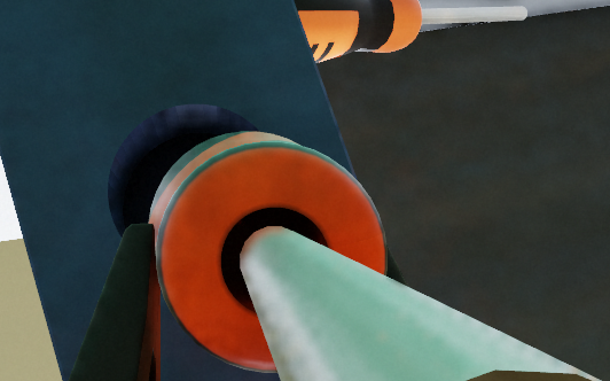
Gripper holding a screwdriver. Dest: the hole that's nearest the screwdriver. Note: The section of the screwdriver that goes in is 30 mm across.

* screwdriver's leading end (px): [239, 221]
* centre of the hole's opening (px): [194, 189]
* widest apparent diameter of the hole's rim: 176 px
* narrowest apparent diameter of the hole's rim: 172 px
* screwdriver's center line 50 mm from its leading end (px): [247, 230]
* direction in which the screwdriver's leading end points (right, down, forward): [0.07, 0.03, 1.00]
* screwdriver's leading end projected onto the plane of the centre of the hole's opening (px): [239, 223]
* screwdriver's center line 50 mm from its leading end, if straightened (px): [238, 178]
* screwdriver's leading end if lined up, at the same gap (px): [194, 187]
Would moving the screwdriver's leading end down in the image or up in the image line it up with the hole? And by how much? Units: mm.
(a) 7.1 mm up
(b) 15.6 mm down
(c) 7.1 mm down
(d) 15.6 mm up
a
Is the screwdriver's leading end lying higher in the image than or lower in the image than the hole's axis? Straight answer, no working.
lower
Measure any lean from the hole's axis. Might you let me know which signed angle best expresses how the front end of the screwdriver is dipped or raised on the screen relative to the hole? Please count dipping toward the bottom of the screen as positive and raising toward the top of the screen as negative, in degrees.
-9°
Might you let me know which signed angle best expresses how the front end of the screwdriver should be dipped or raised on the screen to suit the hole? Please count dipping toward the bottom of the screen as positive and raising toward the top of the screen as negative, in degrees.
+9°
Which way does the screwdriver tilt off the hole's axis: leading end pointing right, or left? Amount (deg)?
left, 1°
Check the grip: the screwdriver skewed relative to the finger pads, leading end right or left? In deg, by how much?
0°
